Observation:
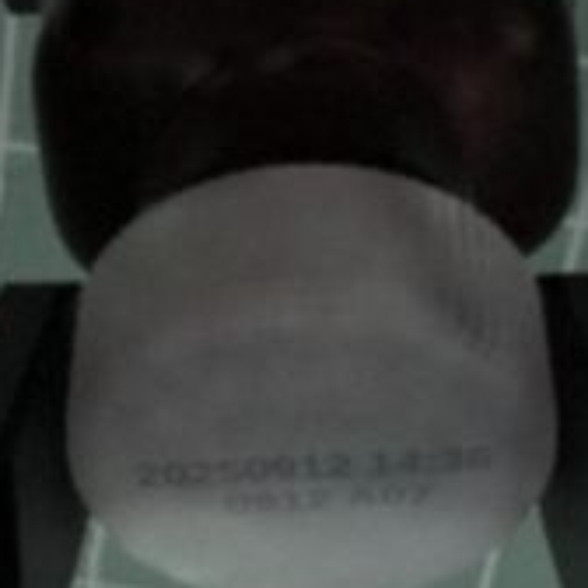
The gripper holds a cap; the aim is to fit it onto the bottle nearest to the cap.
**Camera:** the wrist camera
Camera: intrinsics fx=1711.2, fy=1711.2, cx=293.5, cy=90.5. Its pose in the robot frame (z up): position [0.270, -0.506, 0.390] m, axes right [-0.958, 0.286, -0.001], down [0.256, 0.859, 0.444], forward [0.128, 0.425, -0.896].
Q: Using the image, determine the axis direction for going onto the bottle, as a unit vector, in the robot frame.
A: [0.00, 0.00, -1.00]
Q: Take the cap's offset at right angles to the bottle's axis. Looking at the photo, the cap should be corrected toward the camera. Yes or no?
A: No
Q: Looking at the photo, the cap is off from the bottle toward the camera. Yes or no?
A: Yes
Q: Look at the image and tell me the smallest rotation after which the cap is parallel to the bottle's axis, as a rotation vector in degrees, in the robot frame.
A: [14, -4, 0]
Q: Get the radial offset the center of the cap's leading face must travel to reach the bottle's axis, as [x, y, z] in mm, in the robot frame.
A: [0.7, 2.8, 0.0]
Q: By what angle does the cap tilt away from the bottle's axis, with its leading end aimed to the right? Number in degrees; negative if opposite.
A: 0
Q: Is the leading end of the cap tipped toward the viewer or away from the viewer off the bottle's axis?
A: Toward
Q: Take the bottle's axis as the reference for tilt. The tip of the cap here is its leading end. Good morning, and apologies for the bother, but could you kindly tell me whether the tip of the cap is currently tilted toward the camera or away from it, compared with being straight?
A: Toward
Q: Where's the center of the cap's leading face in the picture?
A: [309, 330]
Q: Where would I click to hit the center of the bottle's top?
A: [309, 300]
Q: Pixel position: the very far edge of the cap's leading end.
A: [311, 473]
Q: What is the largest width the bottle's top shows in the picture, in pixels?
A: 362 px
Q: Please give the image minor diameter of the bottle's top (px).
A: 304 px
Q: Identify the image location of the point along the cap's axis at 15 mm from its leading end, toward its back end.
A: [312, 467]
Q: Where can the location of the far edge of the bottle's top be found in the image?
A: [311, 447]
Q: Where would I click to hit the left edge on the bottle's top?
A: [127, 302]
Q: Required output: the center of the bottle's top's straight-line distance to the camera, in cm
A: 16.4 cm
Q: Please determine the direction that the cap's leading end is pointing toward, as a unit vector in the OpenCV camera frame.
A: [-0.01, -0.65, 0.76]
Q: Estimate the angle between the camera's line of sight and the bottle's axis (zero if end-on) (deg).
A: 33°
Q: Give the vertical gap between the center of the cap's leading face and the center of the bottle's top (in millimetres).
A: 9.3 mm
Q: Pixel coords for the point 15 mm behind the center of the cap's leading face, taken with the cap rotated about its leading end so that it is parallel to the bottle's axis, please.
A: [310, 435]
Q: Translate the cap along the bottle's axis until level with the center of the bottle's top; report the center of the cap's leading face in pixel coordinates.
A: [308, 274]
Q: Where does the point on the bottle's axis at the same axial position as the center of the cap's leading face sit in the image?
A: [310, 357]
